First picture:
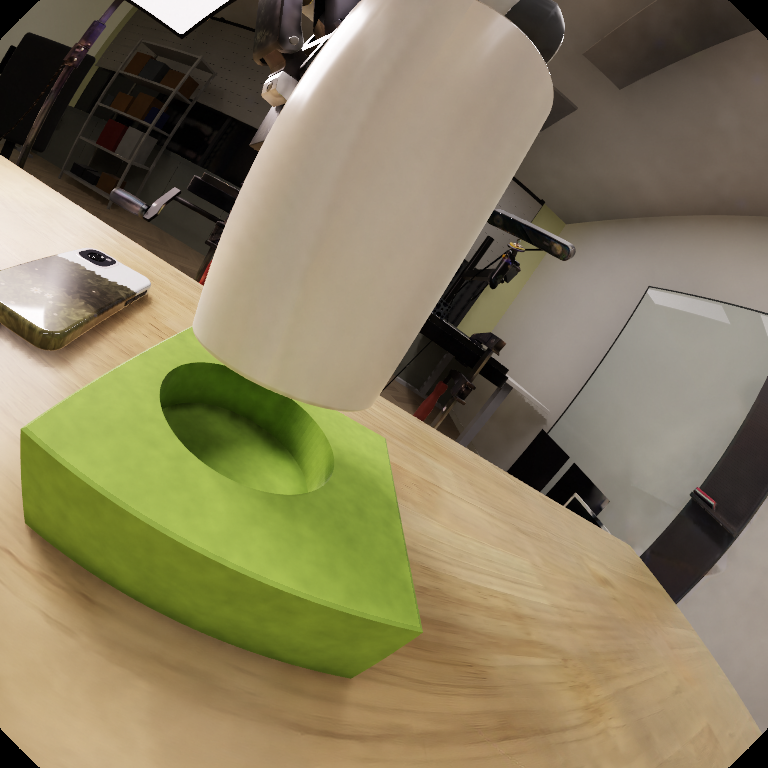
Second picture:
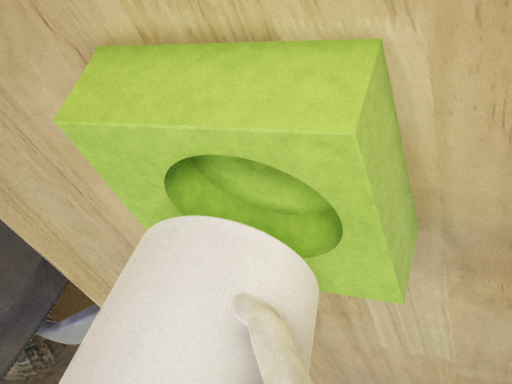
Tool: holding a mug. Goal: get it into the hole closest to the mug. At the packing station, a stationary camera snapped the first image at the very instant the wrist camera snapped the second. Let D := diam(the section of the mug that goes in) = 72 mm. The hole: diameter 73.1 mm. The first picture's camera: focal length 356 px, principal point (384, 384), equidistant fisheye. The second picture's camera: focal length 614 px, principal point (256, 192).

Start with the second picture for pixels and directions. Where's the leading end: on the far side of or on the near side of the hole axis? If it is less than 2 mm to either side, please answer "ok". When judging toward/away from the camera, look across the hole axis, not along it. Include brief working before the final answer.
The second picture: leading end at (229, 271), hole at (251, 211)
The first picture: leading end at (284, 361), hole at (251, 419)
Let g be the gap along the axis, d the offset away from the second picture's camera, and s the offset to the right in the second picture
s ≈ -0.3 mm
In the second picture it looks 23.6 mm out along the axis: 0.89 g + 0.46 d = 23.6
In the first picture it looks -0.2 mm across the axis (right is positive): 0.88 d + 0.48 s = -0.2
Solving: g = 26.5 mm, d = -0.1 mm
=> ok
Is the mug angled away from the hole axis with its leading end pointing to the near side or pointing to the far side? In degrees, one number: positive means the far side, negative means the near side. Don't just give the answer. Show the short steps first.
If it were straight, the mug would be seen about 68° from end-on
It's seen about 60° from end-on
Its rear end leans 68 - 60 = 8° to the near side, so its leading end points to the far side
=> 8
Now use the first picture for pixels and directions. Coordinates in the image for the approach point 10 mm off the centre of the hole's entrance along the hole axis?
(263, 398)
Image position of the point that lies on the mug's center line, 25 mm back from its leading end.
(314, 295)
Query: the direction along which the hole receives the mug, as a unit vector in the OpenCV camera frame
[-0.56, 0.79, 0.24]
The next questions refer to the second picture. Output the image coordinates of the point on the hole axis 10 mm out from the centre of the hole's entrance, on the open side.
(243, 233)
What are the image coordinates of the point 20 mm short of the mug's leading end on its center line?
(212, 318)
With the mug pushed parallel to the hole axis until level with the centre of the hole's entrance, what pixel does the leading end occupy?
(250, 211)
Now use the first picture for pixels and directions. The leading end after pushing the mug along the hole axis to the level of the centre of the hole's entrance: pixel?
(251, 419)
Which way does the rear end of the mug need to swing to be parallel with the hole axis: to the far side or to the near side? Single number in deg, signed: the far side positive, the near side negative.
-5
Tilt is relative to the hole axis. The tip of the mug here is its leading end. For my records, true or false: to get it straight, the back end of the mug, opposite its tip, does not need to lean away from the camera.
True
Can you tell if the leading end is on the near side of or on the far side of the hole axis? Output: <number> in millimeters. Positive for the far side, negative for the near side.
-0.2
